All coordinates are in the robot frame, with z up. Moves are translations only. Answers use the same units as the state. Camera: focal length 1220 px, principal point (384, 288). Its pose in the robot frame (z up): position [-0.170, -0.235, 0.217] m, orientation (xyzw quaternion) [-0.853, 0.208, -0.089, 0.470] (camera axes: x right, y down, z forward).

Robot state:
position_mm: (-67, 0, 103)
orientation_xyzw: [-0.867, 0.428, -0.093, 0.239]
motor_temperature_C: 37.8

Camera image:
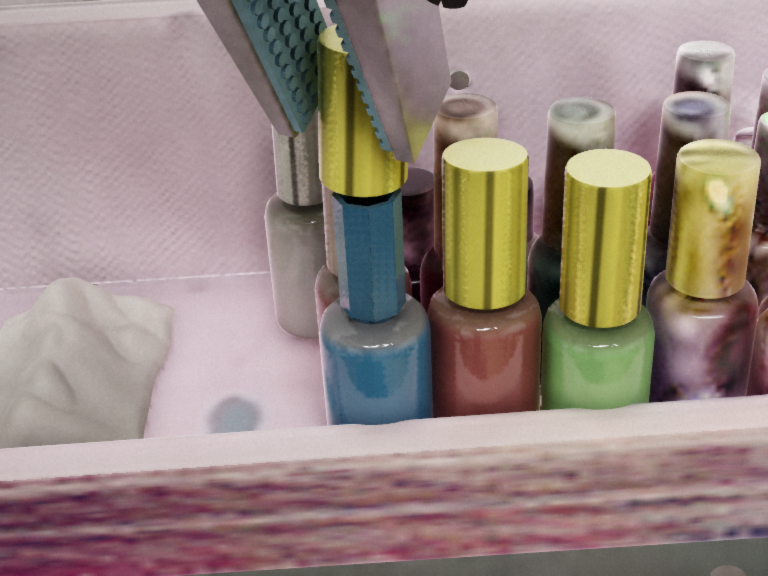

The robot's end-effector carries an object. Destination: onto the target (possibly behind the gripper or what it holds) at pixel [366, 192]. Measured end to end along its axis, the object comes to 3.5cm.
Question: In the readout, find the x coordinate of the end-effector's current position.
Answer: -67

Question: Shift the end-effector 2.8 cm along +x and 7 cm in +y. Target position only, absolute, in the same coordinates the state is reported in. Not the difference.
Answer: (-39, 70, 103)

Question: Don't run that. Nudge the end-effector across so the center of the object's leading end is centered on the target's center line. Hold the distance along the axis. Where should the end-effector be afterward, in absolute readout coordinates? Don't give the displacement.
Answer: (-68, -4, 103)
